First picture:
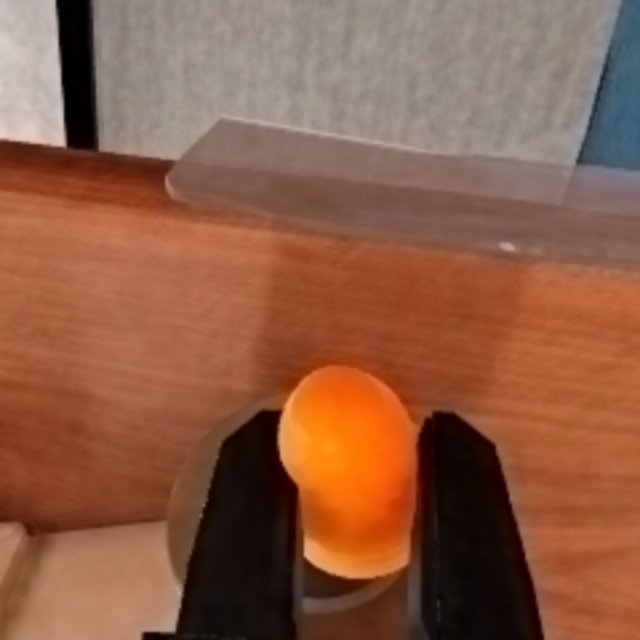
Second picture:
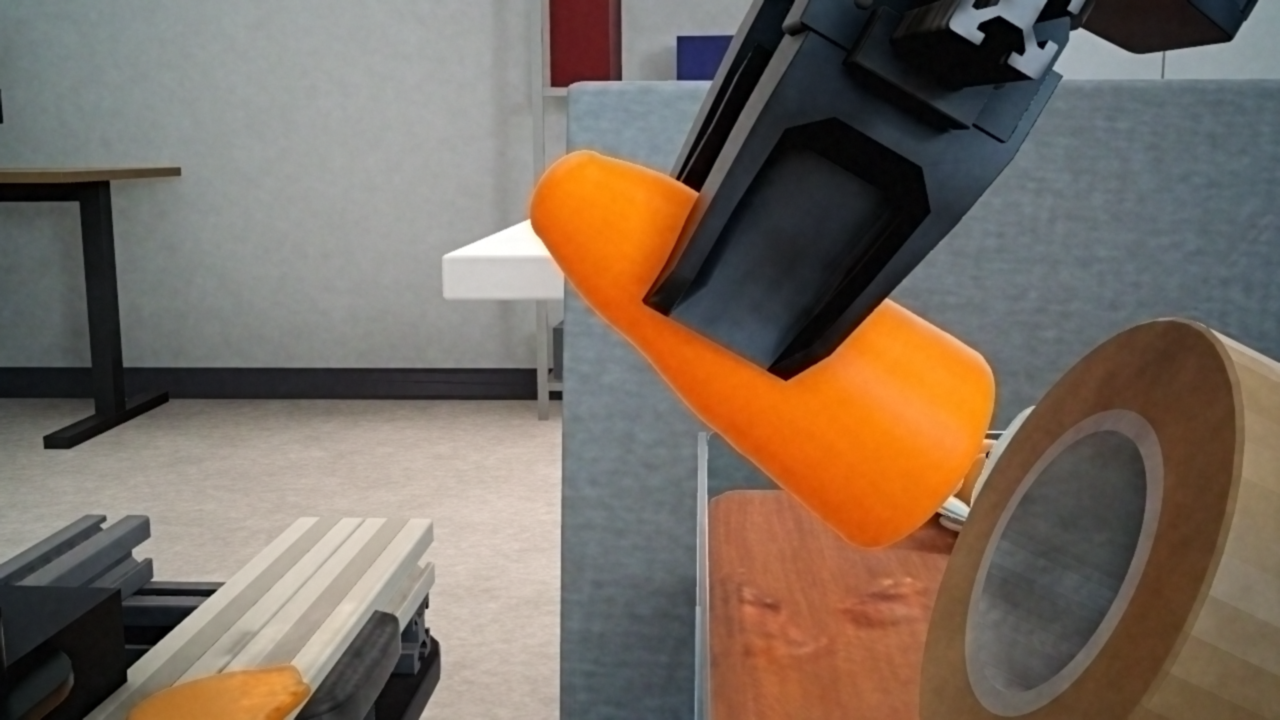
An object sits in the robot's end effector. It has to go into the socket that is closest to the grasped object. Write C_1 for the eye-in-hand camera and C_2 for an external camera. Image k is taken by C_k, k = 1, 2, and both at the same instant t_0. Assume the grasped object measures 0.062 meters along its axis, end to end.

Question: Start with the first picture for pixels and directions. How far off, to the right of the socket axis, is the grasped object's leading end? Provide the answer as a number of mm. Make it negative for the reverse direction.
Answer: 8.6
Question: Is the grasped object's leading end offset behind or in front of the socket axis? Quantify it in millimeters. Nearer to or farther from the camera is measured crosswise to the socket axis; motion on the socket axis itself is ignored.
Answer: In front, 3.2 mm
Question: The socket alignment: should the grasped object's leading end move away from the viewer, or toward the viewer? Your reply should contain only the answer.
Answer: Away
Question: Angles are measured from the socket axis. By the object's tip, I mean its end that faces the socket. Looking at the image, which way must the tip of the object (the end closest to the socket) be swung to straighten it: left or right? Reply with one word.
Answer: left
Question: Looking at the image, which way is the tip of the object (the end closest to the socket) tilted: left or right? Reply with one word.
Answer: right
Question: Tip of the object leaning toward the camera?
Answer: No
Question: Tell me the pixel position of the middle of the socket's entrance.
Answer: [319, 520]
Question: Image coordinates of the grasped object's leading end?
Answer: [362, 504]
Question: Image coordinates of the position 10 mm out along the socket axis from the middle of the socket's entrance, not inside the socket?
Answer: [321, 503]
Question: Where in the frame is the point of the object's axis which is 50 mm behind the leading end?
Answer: [333, 413]
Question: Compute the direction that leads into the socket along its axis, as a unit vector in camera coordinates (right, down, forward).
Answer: [0.00, 0.44, 0.90]
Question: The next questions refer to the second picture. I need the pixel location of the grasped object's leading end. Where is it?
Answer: [918, 450]
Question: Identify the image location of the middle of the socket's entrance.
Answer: [1055, 556]
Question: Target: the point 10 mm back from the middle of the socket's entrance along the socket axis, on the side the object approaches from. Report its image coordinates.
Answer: [987, 524]
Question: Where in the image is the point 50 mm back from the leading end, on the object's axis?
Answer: [611, 251]
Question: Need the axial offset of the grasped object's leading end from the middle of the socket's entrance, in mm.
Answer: 20.1 mm
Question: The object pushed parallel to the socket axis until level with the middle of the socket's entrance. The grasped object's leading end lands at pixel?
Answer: [1048, 512]
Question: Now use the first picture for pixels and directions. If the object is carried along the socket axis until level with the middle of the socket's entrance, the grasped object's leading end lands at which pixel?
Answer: [355, 539]
